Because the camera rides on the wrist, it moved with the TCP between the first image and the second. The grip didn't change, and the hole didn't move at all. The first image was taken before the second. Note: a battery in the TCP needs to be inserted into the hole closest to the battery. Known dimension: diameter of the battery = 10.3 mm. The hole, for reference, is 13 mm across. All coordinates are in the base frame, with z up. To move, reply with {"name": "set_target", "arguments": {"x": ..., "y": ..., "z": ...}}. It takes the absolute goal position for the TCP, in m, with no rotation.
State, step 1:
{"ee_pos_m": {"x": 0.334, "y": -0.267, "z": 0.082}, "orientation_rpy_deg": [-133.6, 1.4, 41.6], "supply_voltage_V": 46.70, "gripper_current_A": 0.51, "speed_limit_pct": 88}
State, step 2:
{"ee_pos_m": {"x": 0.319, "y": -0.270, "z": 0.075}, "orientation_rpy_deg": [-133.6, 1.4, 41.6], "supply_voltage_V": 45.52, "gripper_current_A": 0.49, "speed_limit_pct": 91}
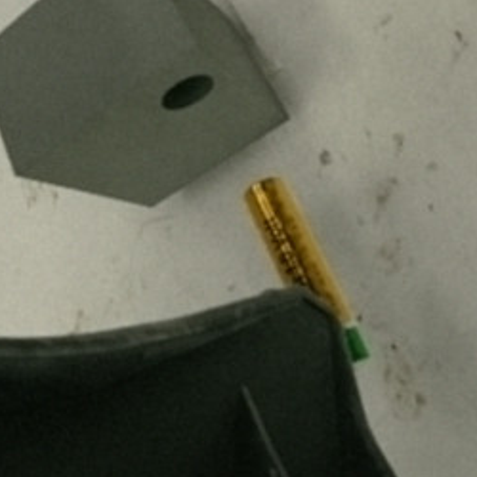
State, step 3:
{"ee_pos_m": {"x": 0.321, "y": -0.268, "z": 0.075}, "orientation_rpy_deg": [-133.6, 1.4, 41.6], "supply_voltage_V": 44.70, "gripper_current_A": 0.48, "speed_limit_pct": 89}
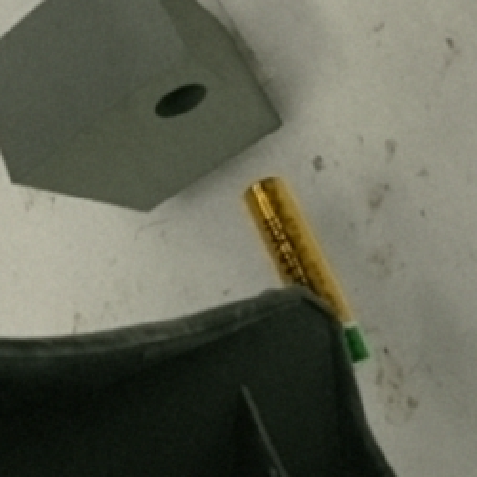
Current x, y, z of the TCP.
{"x": 0.321, "y": -0.268, "z": 0.075}

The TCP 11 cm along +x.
{"name": "set_target", "arguments": {"x": 0.431, "y": -0.268, "z": 0.075}}

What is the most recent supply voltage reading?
44.70 V
